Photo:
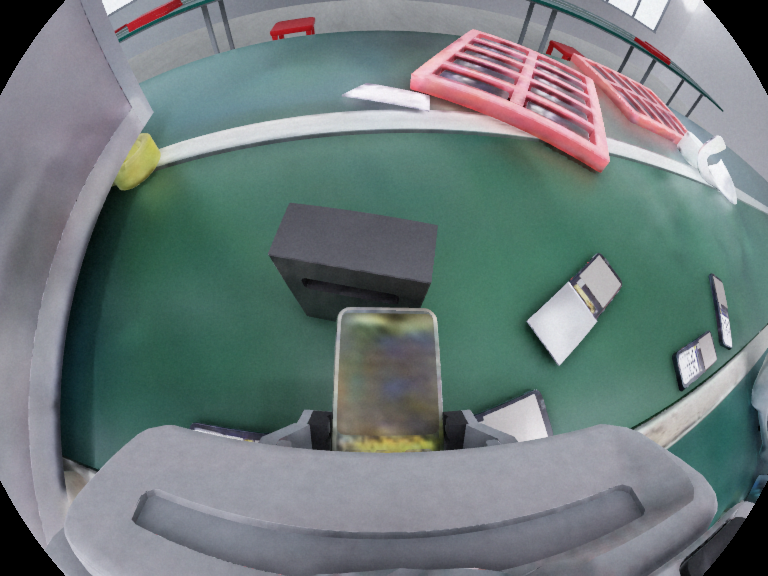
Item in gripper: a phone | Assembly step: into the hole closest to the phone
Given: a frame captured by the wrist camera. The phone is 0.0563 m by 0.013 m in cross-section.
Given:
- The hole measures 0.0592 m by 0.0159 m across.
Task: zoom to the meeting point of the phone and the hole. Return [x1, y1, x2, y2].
[200, 140, 510, 450]
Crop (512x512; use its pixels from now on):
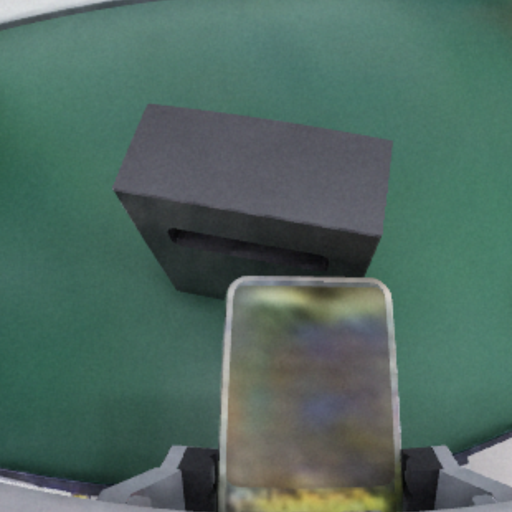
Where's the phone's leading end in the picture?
(308, 280)
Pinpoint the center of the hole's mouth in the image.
(246, 250)
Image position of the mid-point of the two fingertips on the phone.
(309, 467)
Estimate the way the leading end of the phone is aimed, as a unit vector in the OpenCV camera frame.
[0.00, -0.88, 0.47]
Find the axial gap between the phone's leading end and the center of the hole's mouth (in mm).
7.4
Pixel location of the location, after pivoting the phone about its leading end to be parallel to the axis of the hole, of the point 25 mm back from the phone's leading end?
(295, 350)
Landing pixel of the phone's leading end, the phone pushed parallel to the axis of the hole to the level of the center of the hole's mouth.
(312, 261)
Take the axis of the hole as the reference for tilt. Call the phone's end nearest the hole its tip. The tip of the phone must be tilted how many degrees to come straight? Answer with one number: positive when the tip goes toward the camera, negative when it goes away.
+6°
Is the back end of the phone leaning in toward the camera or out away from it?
toward
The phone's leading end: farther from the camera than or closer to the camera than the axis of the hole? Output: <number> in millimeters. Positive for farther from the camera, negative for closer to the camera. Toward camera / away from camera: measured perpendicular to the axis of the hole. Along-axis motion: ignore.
-3.1
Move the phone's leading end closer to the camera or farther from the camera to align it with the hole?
farther
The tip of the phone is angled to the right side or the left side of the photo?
It is angled to the left side.
